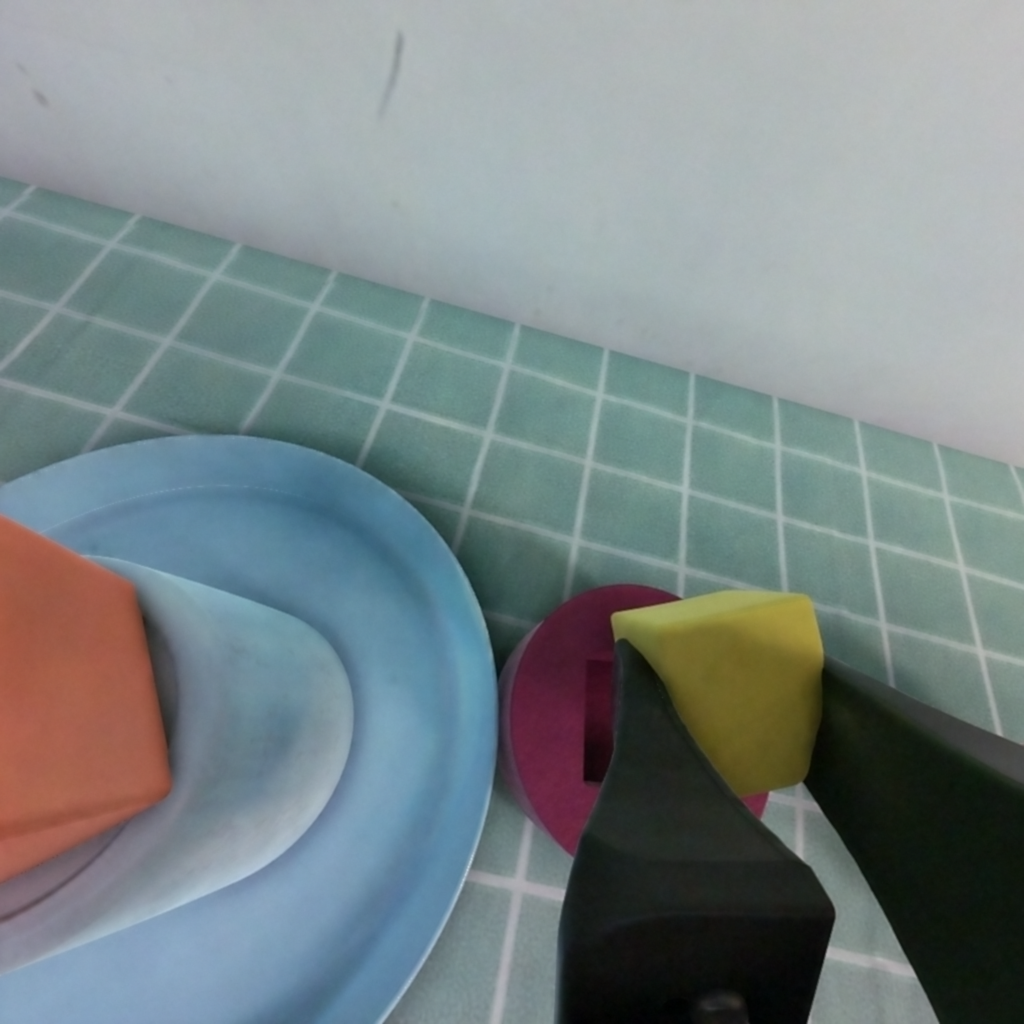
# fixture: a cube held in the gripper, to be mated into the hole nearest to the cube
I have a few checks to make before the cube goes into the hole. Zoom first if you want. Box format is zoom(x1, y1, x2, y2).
zoom(510, 560, 890, 940)
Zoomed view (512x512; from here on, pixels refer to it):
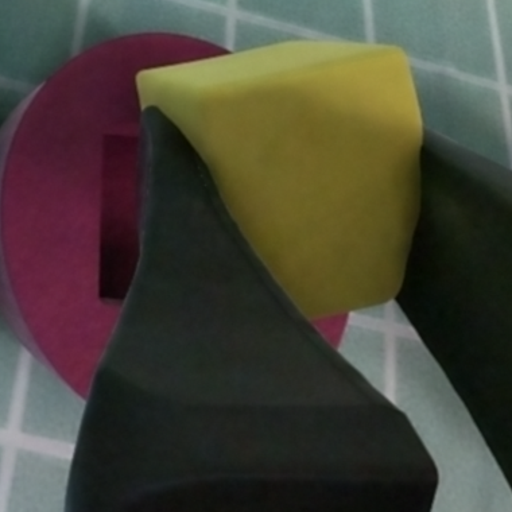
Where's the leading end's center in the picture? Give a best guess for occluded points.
[234, 142]
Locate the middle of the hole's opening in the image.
[183, 213]
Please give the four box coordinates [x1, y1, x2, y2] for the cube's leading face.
[132, 40, 336, 251]
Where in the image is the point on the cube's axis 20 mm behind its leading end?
[286, 163]
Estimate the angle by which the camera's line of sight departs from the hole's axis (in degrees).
25
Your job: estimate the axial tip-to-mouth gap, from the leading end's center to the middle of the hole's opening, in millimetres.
18.0
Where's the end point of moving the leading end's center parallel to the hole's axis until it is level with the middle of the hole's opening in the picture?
[193, 151]
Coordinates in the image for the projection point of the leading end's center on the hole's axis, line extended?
[225, 211]
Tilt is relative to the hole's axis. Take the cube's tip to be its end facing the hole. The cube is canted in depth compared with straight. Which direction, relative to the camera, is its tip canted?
Away from the camera
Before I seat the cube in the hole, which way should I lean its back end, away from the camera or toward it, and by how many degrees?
Away from the camera, by 8 degrees.
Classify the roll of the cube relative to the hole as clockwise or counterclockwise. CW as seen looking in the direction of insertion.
counterclockwise
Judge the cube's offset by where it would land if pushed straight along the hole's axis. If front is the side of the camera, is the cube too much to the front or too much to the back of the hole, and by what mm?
Too much to the back, 5.3 mm.
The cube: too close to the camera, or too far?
Too far
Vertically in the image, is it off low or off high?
High
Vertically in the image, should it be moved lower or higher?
Lower
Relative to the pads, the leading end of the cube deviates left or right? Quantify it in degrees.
5° left
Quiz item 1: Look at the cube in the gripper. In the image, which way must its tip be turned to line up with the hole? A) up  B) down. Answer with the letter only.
B
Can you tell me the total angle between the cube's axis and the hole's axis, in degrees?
17
